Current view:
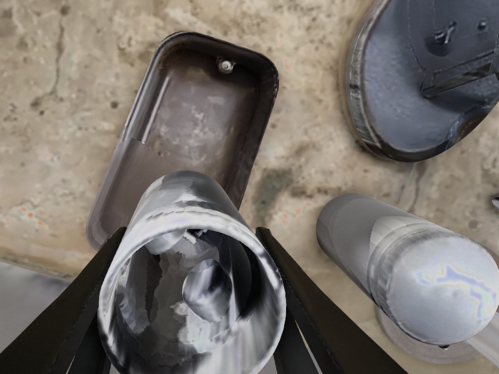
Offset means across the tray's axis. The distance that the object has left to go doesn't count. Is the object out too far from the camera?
Yes
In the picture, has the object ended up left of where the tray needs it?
No
